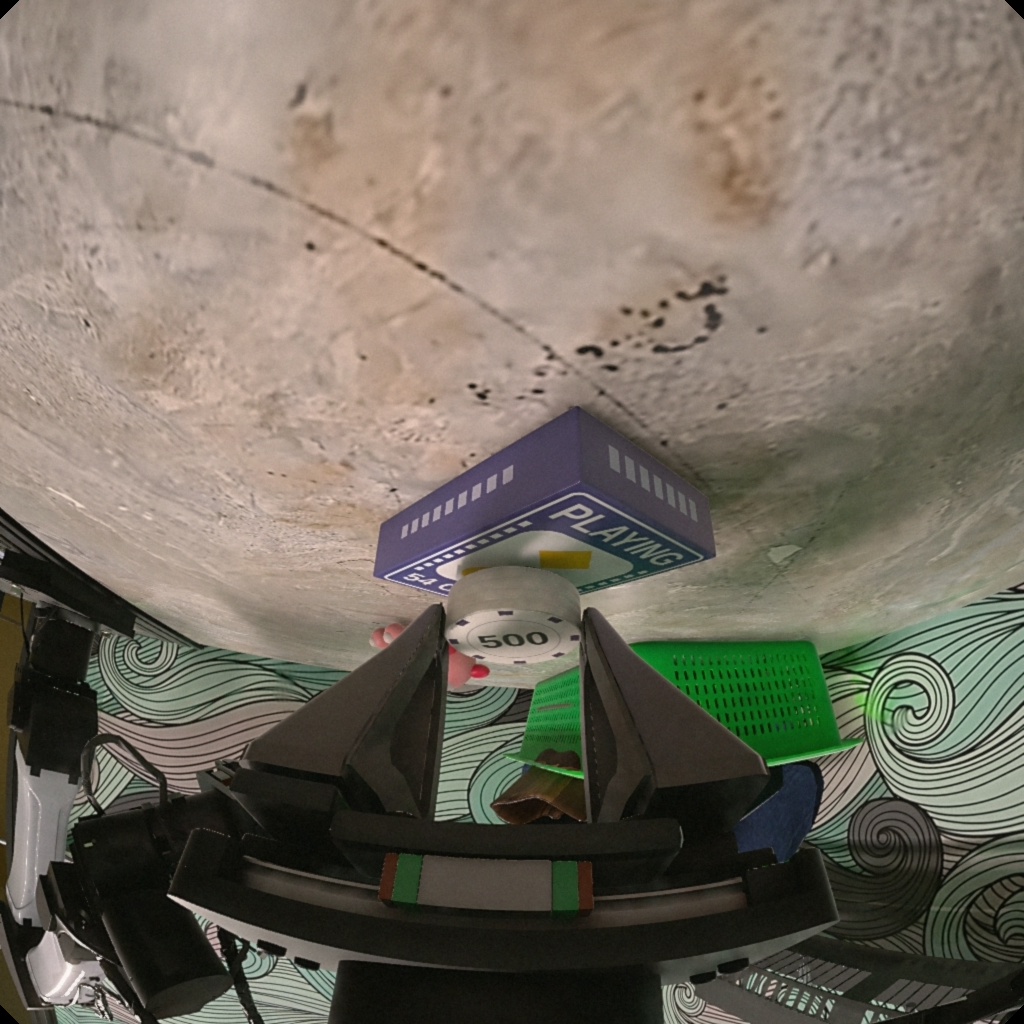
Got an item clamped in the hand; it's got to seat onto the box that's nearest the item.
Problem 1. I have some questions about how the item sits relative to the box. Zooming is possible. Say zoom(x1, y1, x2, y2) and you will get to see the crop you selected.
zoom(270, 200, 880, 810)
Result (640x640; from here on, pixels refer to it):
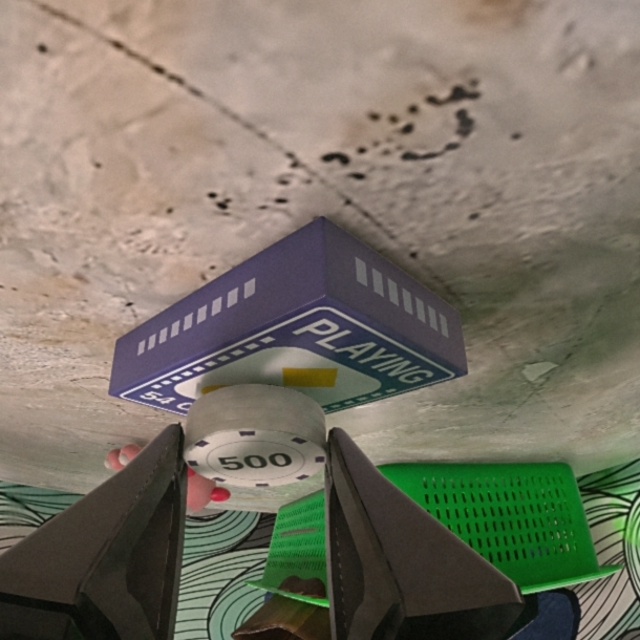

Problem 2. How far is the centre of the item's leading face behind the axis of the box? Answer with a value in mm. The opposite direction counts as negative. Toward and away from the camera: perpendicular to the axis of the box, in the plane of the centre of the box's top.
7.3

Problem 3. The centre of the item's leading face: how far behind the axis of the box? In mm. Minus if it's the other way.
7.3

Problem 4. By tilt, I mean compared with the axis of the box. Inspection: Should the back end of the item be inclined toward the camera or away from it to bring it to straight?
The back end should be inclined 13° away from the camera.

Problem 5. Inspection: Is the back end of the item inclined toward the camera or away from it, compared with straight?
The back end is inclined 13° toward the camera.

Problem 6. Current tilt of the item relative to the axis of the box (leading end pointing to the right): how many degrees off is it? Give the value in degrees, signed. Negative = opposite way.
-1

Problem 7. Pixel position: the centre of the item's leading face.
[256, 420]

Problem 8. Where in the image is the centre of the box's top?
[275, 388]

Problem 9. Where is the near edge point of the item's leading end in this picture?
[255, 383]

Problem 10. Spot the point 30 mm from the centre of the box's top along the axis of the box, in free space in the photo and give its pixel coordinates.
[273, 495]

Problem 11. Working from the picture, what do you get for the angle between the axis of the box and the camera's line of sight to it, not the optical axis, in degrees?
71

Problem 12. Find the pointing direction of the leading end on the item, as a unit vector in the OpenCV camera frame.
[0.02, -0.78, 0.62]

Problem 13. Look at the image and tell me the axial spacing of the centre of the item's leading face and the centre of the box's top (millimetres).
7.3

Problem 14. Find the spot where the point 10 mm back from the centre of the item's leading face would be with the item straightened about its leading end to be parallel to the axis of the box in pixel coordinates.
[254, 453]

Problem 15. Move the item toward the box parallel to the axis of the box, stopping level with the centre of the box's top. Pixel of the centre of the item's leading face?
[256, 396]
